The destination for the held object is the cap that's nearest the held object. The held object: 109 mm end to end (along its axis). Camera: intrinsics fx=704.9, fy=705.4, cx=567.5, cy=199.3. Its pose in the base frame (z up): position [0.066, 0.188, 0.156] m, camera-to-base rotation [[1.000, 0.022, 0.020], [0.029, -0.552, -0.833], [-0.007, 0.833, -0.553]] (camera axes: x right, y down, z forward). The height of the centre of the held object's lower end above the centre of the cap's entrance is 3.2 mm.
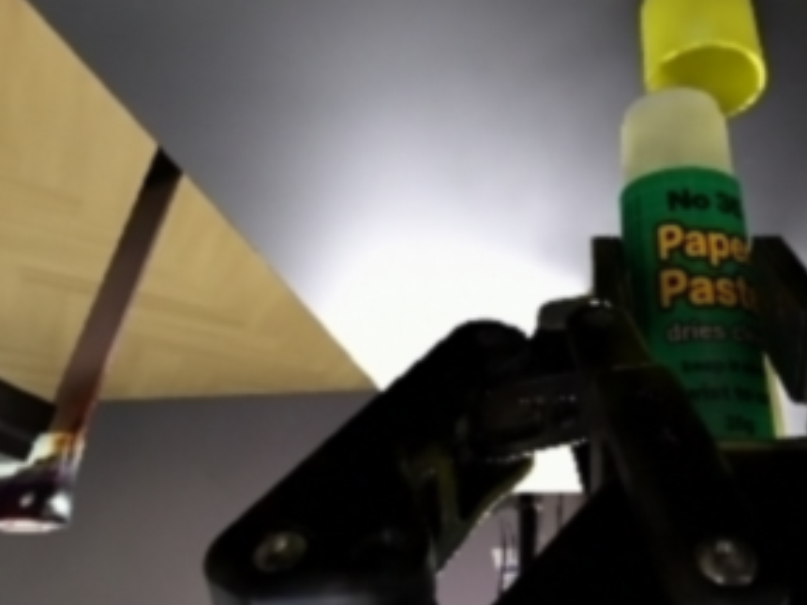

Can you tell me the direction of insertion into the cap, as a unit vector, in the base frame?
[0.00, 0.00, -1.00]

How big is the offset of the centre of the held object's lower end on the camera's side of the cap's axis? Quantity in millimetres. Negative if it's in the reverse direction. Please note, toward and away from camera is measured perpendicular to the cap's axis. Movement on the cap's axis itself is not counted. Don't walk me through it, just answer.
-5.6

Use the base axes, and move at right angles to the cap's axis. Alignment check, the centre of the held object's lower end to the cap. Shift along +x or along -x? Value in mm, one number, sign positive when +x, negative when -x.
7.9

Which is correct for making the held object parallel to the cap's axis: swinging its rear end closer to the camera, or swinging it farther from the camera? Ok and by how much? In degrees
7° closer

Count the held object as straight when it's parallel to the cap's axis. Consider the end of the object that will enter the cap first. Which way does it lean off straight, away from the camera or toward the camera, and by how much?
Toward the camera, 7°

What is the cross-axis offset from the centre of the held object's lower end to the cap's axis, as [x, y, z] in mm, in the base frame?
[7.9, 7.8, 0.0]

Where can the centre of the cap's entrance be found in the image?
(705,85)

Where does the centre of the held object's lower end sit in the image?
(671,113)

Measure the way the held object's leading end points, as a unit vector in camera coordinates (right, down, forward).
[-0.02, -0.89, 0.45]

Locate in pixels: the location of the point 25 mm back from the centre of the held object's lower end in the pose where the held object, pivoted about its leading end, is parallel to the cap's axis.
(678,192)

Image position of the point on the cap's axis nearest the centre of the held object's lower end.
(706,94)

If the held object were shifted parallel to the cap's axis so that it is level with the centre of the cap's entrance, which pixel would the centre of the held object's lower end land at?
(670,104)

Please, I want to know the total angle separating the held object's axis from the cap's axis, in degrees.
7
